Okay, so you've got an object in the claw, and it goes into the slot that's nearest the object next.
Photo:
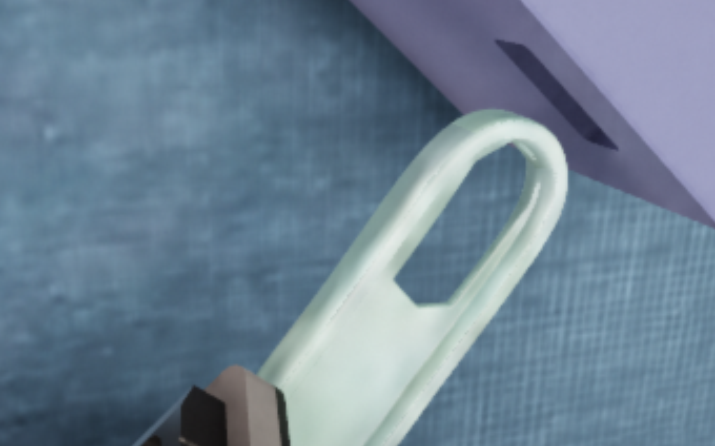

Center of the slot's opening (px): (557, 96)
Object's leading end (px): (536, 124)
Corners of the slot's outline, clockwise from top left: (490, 37), (526, 45), (623, 153), (585, 140)
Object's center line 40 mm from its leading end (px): (362, 365)
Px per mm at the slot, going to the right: 7.5
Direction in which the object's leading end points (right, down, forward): [0.57, -0.81, -0.15]
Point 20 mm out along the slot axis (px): (460, 213)
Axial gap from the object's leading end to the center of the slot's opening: 0.005 m
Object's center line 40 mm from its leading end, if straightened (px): (346, 354)
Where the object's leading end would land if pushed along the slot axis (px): (558, 97)
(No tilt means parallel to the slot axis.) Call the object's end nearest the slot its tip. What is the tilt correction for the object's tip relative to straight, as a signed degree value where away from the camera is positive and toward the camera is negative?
+3°
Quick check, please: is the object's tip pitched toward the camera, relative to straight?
Yes
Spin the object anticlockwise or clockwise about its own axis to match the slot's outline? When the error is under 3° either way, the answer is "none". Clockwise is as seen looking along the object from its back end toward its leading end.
none
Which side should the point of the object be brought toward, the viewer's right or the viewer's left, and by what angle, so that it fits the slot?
The viewer's right, 4°
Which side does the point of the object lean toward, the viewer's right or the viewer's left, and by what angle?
The viewer's left, 4°
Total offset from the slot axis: 0.000 m
